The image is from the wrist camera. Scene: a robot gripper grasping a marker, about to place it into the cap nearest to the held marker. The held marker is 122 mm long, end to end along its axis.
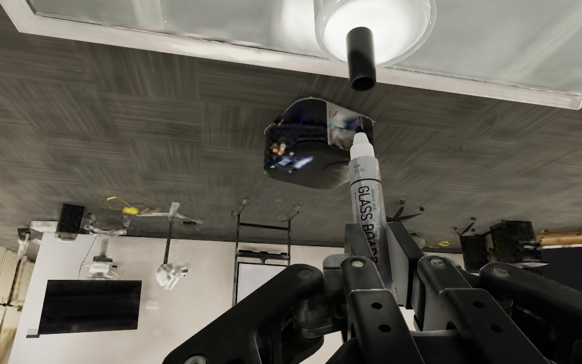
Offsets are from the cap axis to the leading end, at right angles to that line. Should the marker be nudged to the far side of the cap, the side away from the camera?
Yes

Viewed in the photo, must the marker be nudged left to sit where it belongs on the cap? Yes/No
No

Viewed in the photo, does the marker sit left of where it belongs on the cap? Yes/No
Yes

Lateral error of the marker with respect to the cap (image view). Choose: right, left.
Left

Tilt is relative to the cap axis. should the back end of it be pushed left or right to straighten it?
left

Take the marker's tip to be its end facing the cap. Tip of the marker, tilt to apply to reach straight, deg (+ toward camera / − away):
5°

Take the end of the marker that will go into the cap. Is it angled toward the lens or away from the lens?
Away from the lens

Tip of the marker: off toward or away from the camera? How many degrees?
Away, 5°
